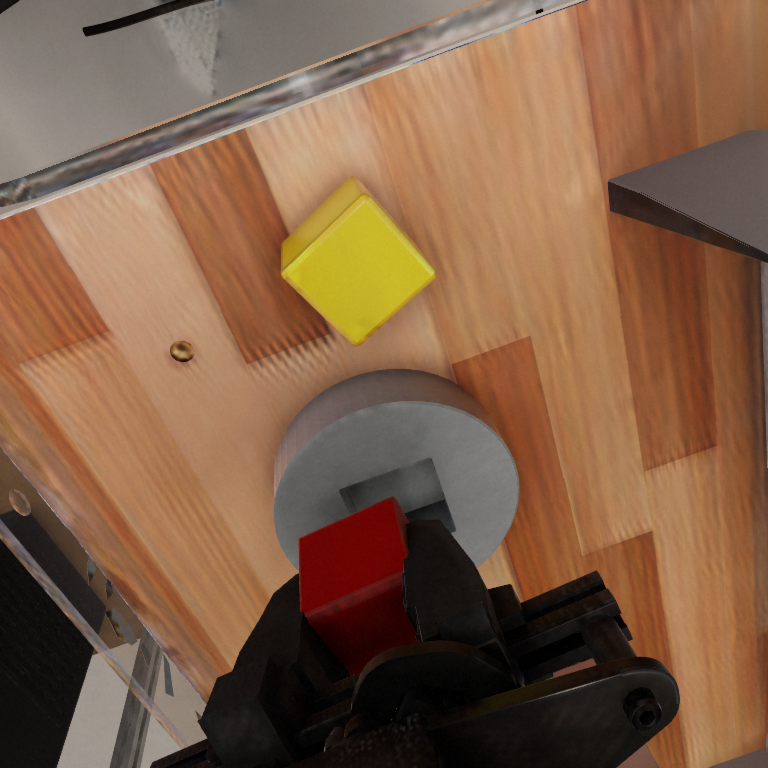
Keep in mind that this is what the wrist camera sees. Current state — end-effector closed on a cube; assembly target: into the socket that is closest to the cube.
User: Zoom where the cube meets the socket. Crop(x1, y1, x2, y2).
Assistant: crop(180, 330, 510, 660)
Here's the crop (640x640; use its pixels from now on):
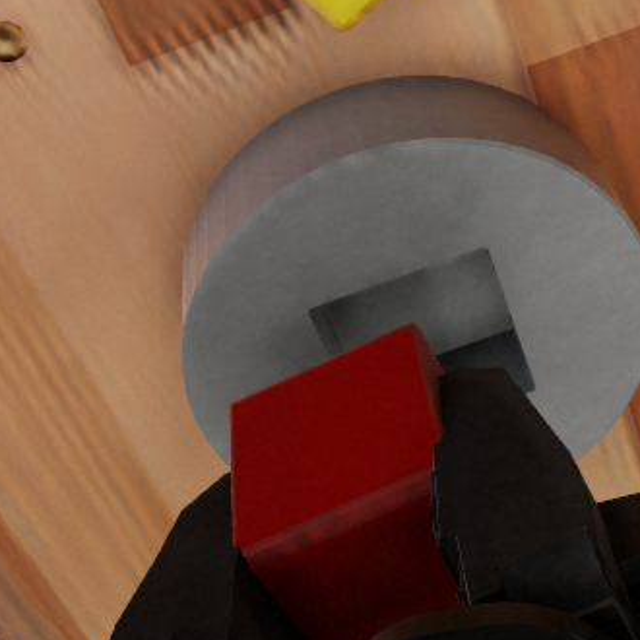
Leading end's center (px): (364, 428)
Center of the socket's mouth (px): (426, 351)
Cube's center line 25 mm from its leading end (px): (388, 568)
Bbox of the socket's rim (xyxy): [307, 245, 537, 448]
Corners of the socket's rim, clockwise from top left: (307, 309), (486, 245), (537, 389), (370, 448)
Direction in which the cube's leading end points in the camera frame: [-0.14, -0.47, 0.87]
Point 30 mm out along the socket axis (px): (461, 481)
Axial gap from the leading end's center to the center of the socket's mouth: 27.0 mm
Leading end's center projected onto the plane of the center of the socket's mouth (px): (343, 313)
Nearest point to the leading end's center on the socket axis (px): (457, 467)
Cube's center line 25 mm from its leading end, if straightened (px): (389, 566)
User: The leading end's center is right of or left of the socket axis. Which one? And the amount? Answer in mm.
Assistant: Left, 11.9 mm
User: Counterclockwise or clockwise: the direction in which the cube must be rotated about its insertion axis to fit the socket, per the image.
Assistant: clockwise
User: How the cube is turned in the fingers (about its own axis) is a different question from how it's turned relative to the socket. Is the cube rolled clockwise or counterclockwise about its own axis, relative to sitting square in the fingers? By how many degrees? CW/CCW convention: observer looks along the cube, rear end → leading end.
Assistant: Clockwise, 1 degree
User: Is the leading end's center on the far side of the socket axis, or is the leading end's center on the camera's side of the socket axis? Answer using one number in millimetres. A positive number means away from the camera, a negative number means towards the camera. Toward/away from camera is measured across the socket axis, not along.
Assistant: -11.5
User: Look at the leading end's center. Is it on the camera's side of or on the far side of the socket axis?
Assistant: Camera's side
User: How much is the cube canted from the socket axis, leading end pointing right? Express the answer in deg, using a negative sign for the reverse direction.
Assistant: 0
